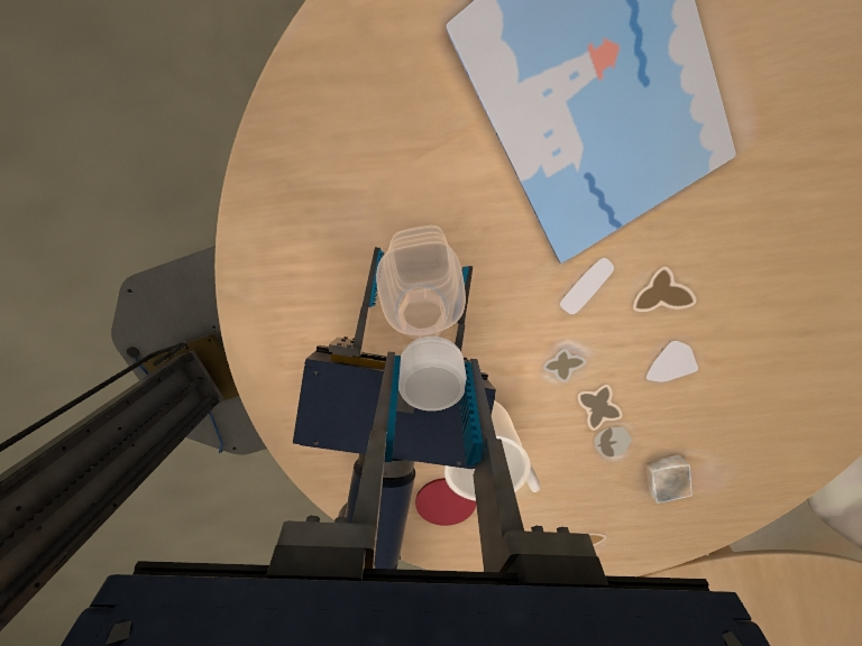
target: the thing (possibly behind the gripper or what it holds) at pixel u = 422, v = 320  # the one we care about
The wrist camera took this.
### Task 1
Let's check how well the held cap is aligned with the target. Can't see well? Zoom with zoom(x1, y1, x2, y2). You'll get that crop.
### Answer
zoom(370, 270, 510, 410)
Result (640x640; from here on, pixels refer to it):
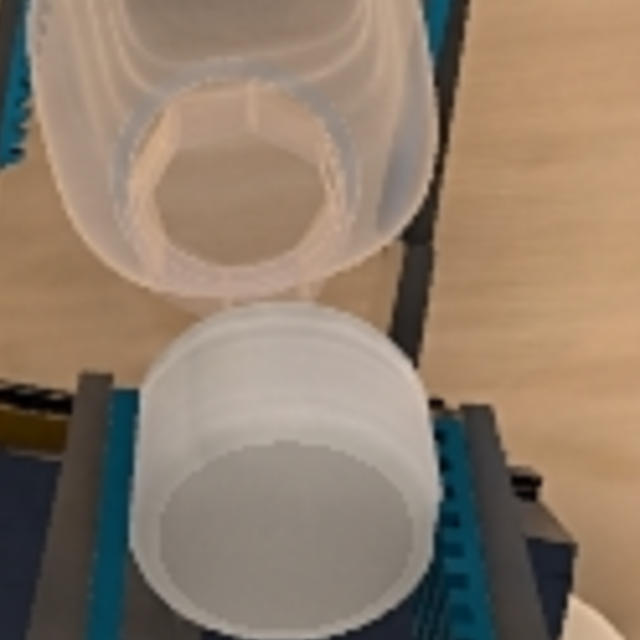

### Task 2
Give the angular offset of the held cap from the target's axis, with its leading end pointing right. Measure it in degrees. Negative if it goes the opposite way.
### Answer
1

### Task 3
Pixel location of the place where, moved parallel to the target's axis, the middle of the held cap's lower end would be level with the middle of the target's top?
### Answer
(276, 337)

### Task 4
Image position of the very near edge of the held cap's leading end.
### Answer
(276, 293)

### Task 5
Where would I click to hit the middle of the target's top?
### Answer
(238, 228)

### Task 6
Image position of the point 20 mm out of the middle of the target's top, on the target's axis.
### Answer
(239, 290)

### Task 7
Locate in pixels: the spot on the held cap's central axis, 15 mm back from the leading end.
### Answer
(283, 496)

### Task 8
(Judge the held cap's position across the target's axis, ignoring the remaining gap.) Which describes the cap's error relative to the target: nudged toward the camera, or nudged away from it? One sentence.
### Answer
It's nudged away from the camera.

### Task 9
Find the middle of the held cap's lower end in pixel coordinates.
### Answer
(280, 408)

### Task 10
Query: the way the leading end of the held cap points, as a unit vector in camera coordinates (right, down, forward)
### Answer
[-0.02, -0.53, 0.85]

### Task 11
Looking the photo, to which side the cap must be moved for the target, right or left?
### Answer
Left

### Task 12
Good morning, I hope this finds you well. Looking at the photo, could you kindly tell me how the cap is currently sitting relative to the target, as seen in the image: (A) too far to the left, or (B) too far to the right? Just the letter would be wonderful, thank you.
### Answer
B

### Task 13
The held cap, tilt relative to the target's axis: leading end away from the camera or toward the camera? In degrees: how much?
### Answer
Toward, 11°

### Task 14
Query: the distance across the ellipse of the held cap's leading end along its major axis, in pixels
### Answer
279 px

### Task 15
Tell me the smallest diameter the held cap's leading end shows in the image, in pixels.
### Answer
218 px
